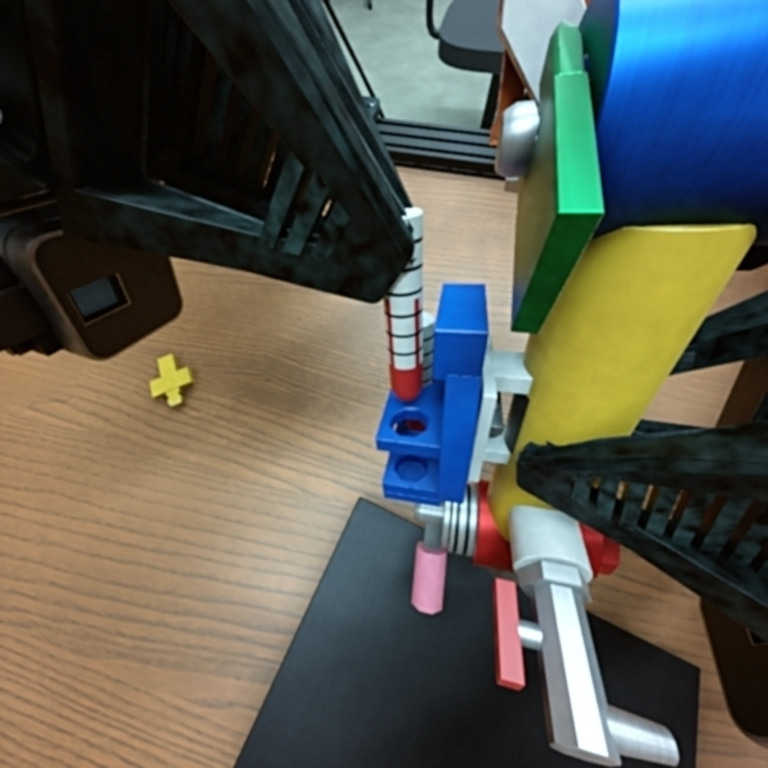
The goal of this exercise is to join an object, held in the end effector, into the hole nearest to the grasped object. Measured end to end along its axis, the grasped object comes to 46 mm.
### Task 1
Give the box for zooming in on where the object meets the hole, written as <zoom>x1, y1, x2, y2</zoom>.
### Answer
<zoom>320, 270, 510, 460</zoom>
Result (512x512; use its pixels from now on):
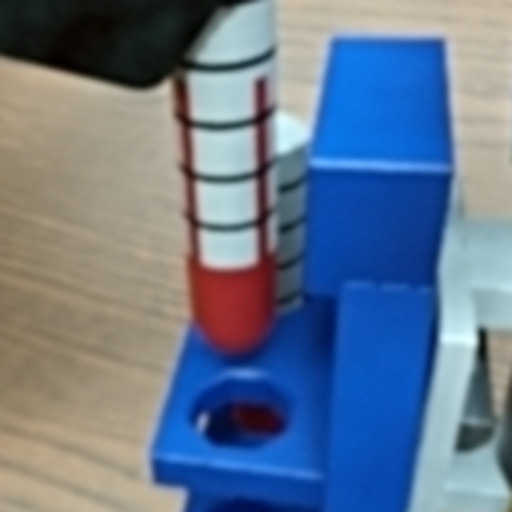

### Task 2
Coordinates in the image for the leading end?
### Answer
(234, 332)

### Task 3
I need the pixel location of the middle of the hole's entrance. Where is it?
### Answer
(240, 408)

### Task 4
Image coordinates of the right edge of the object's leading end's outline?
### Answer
(270, 331)

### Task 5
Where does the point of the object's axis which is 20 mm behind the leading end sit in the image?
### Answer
(226, 167)

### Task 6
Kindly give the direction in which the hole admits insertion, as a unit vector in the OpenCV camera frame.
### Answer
[0.07, 0.77, 0.63]

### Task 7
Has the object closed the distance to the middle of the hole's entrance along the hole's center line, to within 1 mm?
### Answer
No

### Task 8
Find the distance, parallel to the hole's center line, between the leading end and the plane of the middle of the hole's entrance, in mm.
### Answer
3.6 mm

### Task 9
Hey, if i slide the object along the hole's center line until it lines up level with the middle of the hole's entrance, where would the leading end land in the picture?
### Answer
(234, 356)

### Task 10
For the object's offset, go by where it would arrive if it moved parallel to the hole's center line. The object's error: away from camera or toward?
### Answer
Away from the camera.

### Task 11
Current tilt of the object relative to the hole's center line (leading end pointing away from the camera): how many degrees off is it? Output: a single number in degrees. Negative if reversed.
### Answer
0.3

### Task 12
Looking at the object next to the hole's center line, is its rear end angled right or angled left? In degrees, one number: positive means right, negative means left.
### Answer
-0.5

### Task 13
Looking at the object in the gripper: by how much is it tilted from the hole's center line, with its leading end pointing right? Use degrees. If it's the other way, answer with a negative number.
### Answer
0.5

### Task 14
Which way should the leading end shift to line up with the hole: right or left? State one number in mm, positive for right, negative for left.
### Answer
0.5
